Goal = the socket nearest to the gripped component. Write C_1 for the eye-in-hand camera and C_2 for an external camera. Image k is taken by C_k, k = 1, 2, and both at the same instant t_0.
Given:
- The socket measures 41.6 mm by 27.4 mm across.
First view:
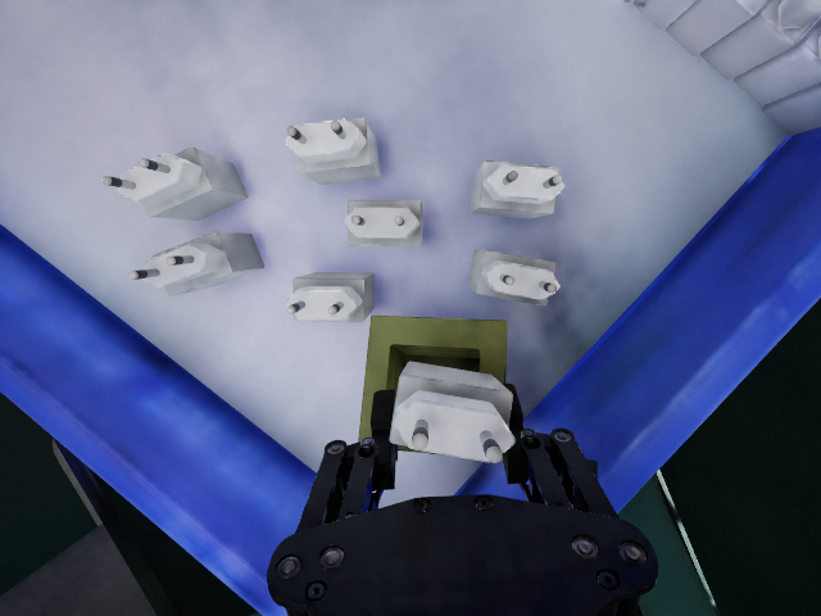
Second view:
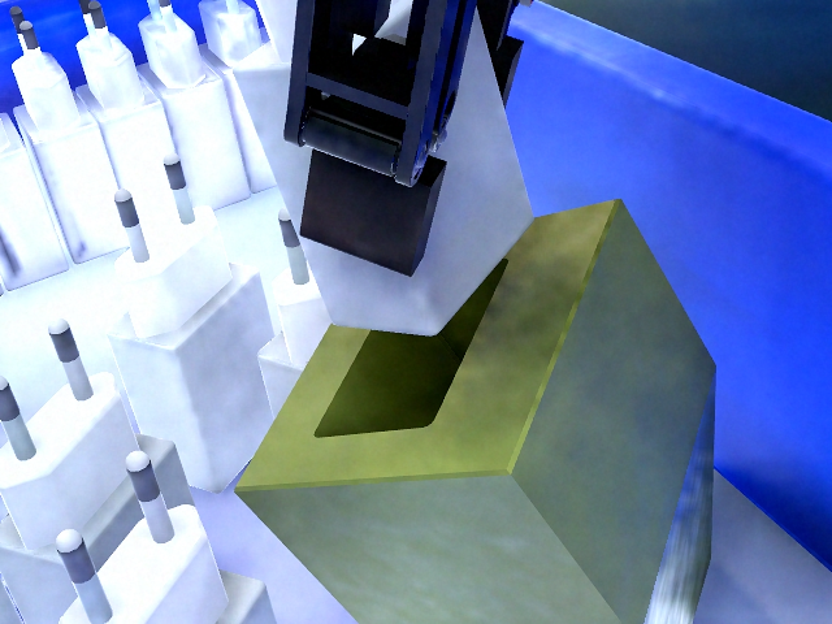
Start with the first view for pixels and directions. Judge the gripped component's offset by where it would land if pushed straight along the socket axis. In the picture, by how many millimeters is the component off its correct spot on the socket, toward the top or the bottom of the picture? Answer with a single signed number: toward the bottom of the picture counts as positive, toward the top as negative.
+8.5 mm
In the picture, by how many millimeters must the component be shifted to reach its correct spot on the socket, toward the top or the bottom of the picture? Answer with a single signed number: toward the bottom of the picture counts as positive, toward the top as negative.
-8.5 mm
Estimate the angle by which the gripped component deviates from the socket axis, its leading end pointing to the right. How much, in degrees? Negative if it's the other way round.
-8
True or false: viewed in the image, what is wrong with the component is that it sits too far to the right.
True
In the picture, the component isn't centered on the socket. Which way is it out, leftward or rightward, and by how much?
Rightward, 7.3 mm
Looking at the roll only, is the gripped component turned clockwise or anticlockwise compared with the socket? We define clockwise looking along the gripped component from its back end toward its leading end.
Clockwise
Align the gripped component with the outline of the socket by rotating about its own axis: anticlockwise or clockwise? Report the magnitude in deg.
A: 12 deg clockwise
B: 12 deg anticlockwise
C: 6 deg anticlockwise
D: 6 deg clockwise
C
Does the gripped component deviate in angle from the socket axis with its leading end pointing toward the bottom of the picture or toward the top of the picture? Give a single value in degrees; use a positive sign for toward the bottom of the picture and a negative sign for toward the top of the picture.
-12
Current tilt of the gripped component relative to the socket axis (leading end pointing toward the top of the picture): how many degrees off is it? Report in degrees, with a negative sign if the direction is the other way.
12
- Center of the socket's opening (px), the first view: (432, 376)
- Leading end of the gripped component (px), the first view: (446, 394)
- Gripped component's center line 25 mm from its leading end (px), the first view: (448, 404)
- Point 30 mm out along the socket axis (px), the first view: (421, 368)
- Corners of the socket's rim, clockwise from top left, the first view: (390, 344), (480, 348), (477, 411), (384, 403)
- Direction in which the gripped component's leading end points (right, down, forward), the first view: [0.05, 0.03, 1.00]
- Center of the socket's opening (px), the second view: (413, 345)
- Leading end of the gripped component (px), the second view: (436, 272)
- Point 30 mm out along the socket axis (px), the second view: (321, 224)
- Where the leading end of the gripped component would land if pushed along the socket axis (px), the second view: (462, 309)
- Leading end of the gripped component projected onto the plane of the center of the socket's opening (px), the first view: (448, 395)
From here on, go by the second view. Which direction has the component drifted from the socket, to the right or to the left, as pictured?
It has drifted to the right.
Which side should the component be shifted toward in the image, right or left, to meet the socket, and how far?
Left, 11.2 mm
